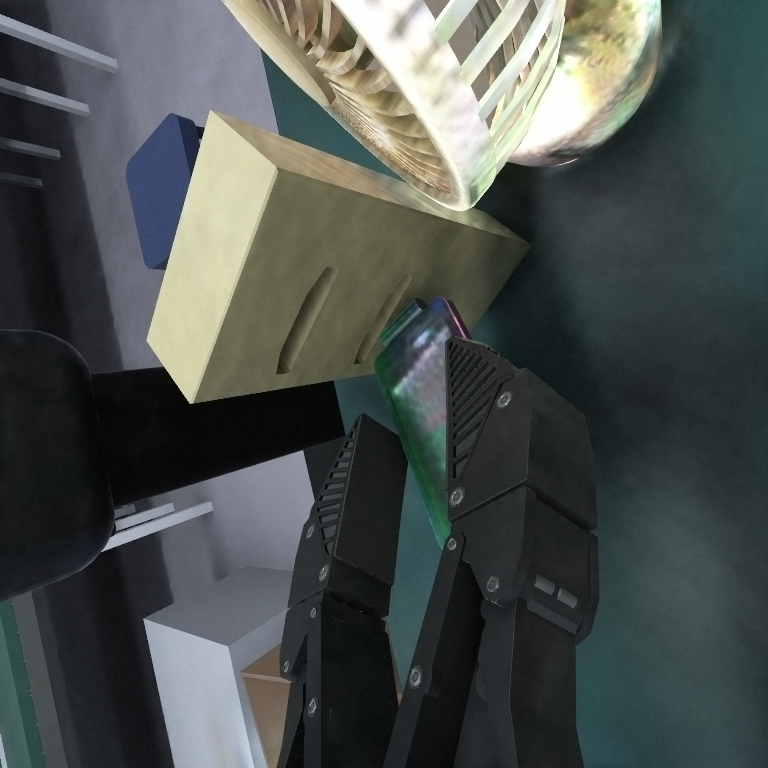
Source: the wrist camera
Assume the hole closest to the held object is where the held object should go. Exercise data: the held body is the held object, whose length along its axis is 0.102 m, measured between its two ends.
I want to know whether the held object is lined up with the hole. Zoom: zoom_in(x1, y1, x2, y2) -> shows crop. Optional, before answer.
zoom_in(290, 150, 600, 460)
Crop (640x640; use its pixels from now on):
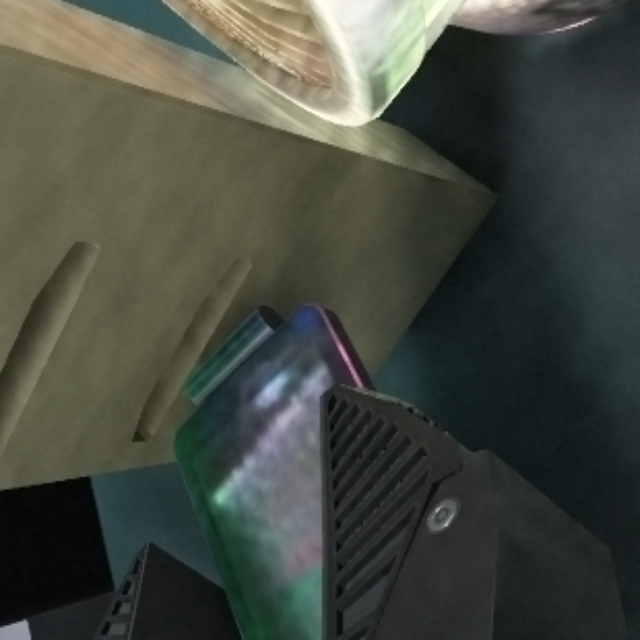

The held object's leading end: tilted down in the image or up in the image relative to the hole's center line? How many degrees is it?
Up, 19 degrees

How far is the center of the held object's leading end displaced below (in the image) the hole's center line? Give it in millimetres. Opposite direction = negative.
-8.5

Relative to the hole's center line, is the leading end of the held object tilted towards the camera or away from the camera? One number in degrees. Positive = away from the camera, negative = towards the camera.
12
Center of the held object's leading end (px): [229, 345]
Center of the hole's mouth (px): [185, 355]
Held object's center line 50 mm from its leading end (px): [309, 528]
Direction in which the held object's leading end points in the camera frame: [-0.30, -0.80, 0.52]
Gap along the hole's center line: 6.0 mm
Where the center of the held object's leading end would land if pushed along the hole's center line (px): [212, 329]
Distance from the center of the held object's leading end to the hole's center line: 8.5 mm
